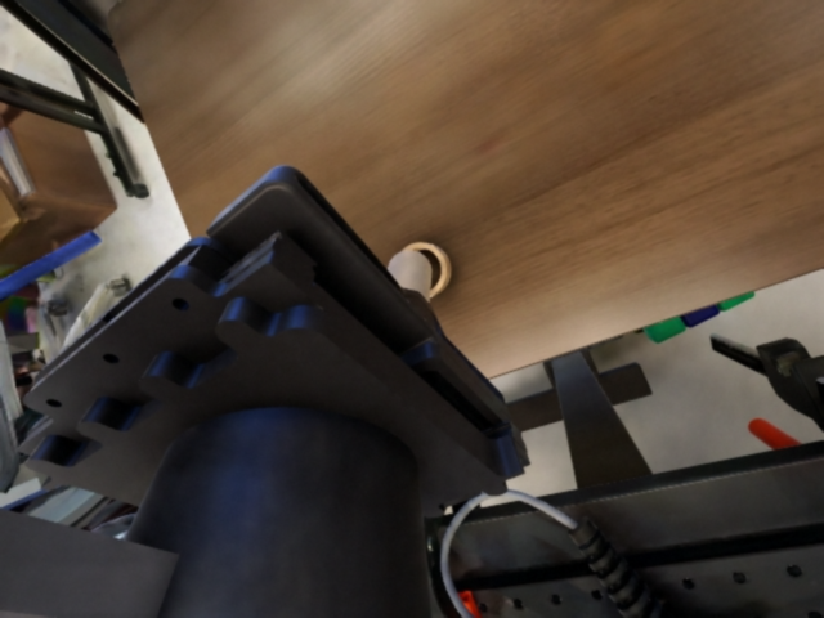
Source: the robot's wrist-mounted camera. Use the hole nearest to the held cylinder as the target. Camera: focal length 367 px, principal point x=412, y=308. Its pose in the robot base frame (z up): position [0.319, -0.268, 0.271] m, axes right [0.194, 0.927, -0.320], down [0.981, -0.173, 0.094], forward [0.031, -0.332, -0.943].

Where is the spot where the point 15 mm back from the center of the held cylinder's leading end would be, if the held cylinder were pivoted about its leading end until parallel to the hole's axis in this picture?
x=402, y=270
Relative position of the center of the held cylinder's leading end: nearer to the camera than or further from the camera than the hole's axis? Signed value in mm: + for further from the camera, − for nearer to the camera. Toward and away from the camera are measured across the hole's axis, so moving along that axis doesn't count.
-0.1
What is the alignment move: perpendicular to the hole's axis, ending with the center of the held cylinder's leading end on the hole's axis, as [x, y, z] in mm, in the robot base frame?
[-0.1, -0.1, 0.0]
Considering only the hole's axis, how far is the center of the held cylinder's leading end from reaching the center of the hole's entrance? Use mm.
Hard to tell from this far: roughly 6 to 33 mm. A closer look would help.
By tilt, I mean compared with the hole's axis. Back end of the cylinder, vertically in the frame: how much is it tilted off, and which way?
22°, down
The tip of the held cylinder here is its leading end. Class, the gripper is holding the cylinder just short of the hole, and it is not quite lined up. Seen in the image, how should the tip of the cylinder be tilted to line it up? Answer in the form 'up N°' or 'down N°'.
down 22°
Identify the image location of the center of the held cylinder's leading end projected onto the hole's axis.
x=409, y=270
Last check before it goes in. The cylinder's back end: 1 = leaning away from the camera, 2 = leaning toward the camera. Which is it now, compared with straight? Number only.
2
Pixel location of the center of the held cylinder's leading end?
x=410, y=270
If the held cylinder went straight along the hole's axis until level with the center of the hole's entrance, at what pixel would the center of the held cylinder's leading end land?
x=419, y=270
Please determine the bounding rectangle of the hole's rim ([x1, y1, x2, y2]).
[398, 248, 441, 293]
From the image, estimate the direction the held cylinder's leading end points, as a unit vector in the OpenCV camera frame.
[0.07, -0.47, 0.88]
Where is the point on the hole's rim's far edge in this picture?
x=398, y=270
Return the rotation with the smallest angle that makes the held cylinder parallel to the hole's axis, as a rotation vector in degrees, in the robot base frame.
[9, -25, 0]
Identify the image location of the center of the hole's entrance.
x=419, y=270
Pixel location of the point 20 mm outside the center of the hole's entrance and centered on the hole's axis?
x=410, y=270
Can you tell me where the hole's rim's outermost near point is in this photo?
x=441, y=271
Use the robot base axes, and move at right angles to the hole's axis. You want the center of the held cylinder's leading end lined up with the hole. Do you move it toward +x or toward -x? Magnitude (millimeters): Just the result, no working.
-x, 0.1 mm
